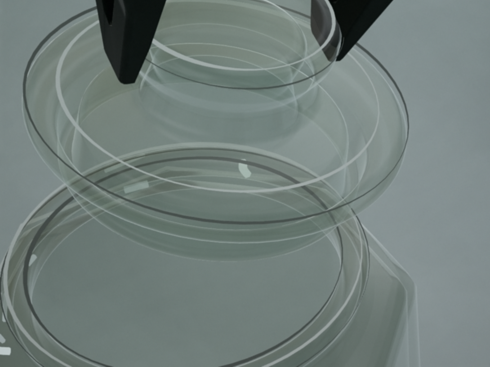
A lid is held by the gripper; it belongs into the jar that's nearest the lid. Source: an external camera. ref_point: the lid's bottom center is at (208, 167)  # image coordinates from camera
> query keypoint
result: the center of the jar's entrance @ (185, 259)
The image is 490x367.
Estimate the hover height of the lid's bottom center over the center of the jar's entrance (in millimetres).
22.3
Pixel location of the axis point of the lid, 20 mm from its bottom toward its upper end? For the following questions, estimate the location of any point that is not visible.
(217, 104)
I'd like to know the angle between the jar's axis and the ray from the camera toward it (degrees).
47.8
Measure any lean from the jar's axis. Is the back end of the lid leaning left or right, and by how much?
Right, 11.8°
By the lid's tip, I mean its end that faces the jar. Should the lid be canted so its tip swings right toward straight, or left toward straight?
Right
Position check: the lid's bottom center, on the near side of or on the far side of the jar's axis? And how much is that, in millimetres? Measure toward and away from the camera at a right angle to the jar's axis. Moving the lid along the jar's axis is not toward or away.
9.0 mm to the far side
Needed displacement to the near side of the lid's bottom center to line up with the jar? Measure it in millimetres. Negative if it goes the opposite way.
9.0
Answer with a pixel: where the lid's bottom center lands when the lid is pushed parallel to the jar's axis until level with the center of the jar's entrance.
(216, 232)
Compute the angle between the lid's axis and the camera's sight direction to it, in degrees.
52.9
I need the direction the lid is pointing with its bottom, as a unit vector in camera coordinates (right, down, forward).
[-0.13, 0.79, 0.59]
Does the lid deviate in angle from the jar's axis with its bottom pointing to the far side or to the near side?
near side
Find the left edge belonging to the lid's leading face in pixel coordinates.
(57, 161)
